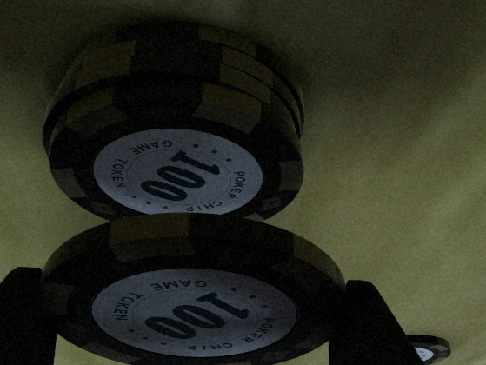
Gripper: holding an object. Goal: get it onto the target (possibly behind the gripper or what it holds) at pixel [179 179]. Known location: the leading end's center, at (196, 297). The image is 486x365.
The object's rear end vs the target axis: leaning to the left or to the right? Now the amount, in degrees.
1° left

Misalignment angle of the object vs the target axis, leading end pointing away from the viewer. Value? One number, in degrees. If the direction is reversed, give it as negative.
7

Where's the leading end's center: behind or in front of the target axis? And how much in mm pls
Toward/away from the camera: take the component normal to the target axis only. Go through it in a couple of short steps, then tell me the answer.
Leading end at (196, 297), target at (179, 179)
Gap along the axis ≈ 22.5 mm
Pushed straight on, it lands at (200, 158)
Its miss has a component of 22.6 px toward the viewer
Scale that way ≈ 3.49 px/mm
Offset = 22.6 / 3.49 = 6.5 mm
Answer: 6.5 mm in front

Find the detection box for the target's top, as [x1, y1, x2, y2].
[49, 97, 304, 236]

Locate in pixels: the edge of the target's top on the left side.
(48, 173)

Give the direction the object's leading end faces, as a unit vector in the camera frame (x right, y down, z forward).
[-0.01, -0.85, 0.53]

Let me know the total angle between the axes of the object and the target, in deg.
7
